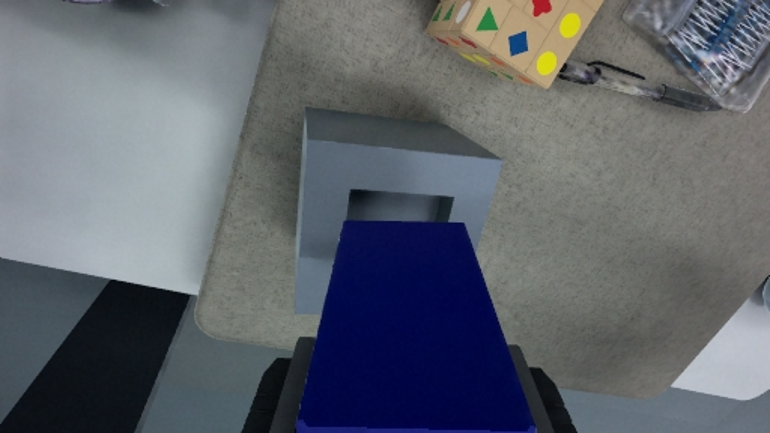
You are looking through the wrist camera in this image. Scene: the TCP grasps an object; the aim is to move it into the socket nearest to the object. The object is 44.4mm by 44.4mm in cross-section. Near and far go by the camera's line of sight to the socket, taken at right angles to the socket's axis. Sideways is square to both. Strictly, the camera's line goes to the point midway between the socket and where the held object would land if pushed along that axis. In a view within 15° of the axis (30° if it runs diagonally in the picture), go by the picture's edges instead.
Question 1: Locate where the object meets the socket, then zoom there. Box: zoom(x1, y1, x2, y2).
zoom(170, 0, 600, 430)
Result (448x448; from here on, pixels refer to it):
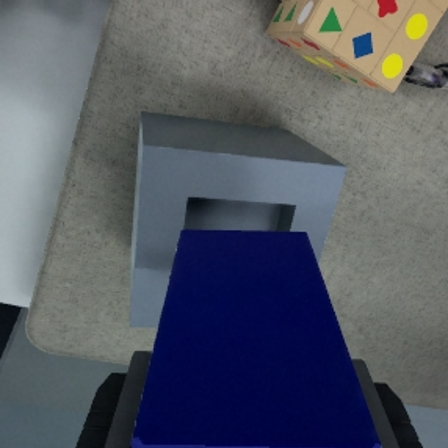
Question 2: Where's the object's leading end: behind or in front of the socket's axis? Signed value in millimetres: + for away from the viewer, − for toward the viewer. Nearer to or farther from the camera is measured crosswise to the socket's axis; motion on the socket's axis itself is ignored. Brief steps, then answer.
Leading end at [241, 281], socket at [234, 250]
Gap along the axis ≈ 33.1 mm
Pushed straight in, it lands at [223, 240]
Its miss has a component of 13.9 px toward the viewer
Scale that way ≈ 1.89 px/mm
Offset = 13.9 / 1.89 = 7.4 mm
Answer: -7.4
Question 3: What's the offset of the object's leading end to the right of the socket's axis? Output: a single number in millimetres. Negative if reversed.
-2.4
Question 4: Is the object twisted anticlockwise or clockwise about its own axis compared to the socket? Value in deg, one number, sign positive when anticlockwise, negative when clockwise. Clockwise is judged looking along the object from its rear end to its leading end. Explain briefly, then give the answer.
Across its leading end, its midline runs from [182, 279] to [301, 282]
Matched to the socket, that would run from [182, 272] to [299, 289]
So it's rolled about 9° anticlockwise
Answer: 9
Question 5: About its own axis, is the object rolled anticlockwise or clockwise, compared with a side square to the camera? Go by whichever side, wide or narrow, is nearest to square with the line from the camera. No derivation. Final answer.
Clockwise
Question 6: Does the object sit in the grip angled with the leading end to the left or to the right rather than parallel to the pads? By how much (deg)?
0°
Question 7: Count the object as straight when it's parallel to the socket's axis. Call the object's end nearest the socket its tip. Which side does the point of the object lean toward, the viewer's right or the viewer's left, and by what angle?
The viewer's right, 12°
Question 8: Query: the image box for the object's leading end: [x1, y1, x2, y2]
[180, 227, 308, 327]
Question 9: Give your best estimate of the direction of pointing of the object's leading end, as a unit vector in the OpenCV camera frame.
[0.02, -0.47, 0.88]
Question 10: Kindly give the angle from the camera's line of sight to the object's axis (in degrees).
36
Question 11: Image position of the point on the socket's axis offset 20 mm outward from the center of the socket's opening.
[245, 274]
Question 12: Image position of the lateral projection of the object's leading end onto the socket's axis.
[253, 292]
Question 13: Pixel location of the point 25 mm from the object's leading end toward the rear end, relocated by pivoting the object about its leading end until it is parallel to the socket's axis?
[260, 324]
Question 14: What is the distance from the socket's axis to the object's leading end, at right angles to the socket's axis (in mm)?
7.8
